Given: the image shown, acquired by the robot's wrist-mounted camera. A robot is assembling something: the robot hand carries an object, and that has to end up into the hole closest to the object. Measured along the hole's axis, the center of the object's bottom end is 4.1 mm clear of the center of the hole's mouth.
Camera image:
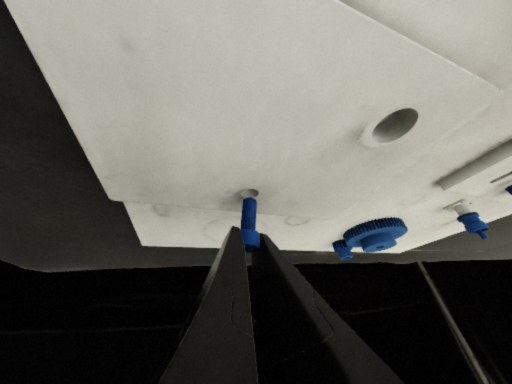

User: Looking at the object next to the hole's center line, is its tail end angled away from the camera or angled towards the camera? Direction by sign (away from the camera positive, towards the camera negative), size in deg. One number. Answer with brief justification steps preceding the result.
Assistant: Leading end at (249, 201)
20 mm back along its center line: (247, 233)
If it were straight, that would be at (252, 233)
The difference has a component of 0.2 px towards the camera
At about 0.76 px/mm, that's 0.2 / 0.76 = 0.3 mm
Its tail end leans asin(0.3 / 20) = 1° that way, so its leading end points away from the camera
Answer: -1

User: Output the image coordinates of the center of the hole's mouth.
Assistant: (251, 193)

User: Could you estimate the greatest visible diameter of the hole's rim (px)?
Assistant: 15 px

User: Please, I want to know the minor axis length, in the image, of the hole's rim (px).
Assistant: 9 px

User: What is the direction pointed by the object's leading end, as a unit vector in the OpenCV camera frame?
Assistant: [0.04, -0.81, 0.59]

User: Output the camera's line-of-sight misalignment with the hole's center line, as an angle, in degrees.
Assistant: 55°

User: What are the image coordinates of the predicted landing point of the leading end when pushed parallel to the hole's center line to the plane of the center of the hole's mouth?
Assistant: (249, 195)
